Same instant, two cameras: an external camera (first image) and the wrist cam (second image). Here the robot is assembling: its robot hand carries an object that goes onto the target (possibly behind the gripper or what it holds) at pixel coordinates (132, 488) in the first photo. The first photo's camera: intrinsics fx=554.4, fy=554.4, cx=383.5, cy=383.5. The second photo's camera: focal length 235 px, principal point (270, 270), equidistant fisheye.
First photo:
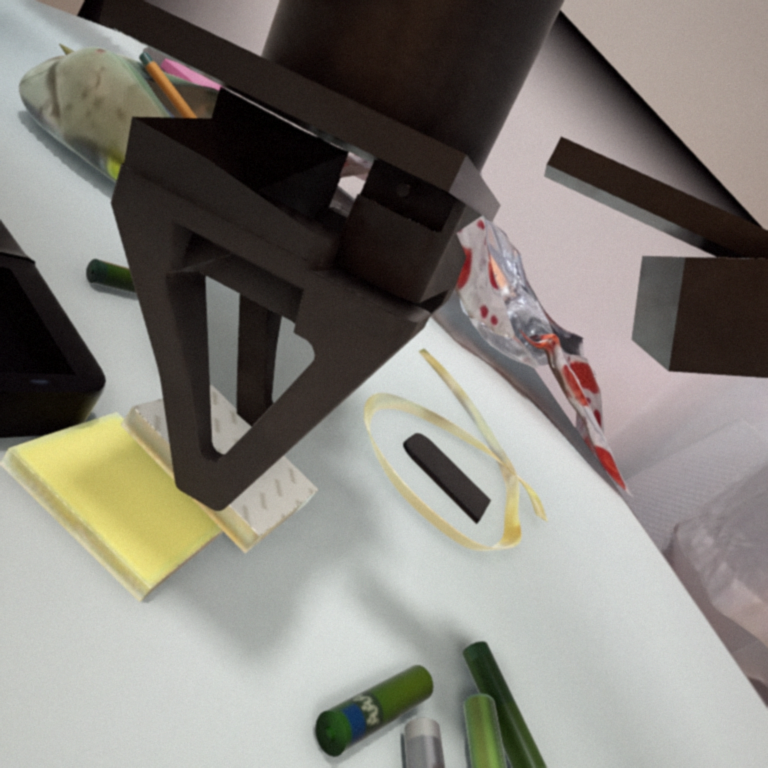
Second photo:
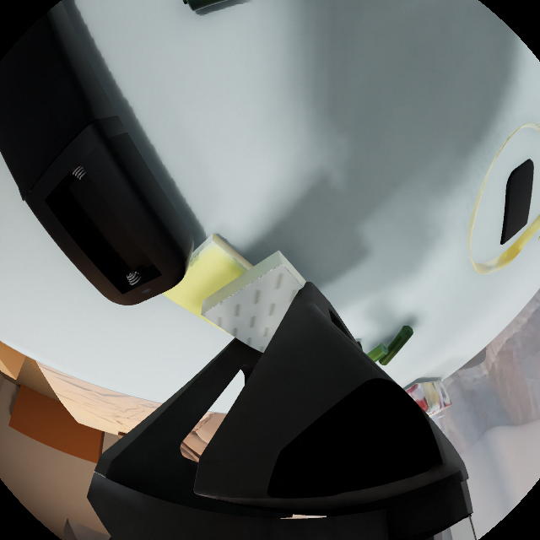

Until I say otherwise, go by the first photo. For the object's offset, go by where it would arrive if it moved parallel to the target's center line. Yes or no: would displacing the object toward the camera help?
Yes
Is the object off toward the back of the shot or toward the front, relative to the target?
Toward the back
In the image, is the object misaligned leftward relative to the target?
No
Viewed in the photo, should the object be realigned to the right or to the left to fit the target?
Left
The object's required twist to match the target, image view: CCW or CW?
CCW
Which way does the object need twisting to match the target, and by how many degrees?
Counterclockwise, 4°
